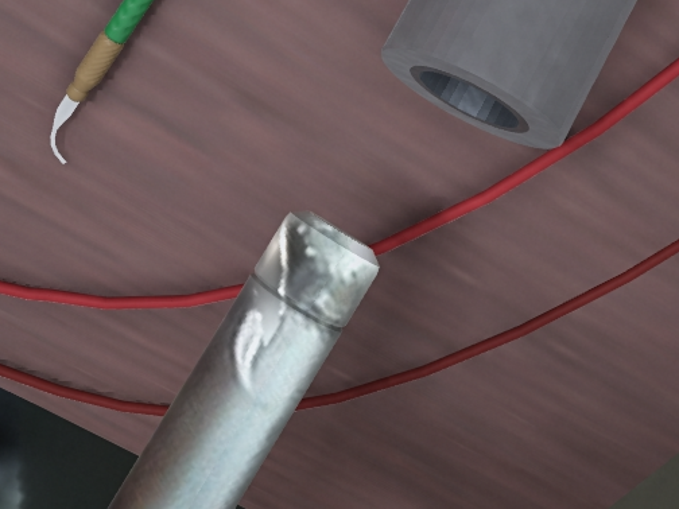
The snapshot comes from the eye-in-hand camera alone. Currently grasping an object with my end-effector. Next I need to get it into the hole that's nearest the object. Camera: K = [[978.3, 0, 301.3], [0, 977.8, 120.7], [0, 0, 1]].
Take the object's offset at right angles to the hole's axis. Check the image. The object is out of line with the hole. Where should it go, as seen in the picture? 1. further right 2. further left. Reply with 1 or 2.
1
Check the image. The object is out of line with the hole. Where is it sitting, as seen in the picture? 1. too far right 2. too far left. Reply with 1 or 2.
2
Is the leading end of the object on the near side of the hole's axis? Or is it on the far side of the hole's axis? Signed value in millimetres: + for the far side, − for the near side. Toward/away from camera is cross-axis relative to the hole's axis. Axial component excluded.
-0.6
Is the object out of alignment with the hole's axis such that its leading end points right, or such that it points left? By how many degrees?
3° right
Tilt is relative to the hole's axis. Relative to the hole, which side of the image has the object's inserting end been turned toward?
Right
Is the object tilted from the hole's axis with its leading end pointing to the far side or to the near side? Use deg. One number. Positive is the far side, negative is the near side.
-5
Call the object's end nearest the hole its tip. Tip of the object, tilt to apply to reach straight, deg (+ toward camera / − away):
-5°
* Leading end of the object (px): [340, 230]
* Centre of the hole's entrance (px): [468, 99]
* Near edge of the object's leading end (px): [338, 231]
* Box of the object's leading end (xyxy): [299, 205, 381, 255]
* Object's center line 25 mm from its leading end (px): [275, 336]
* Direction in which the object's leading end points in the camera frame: [0.52, -0.85, 0.03]
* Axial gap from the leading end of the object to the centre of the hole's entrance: 36.3 mm
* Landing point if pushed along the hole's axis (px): [424, 76]
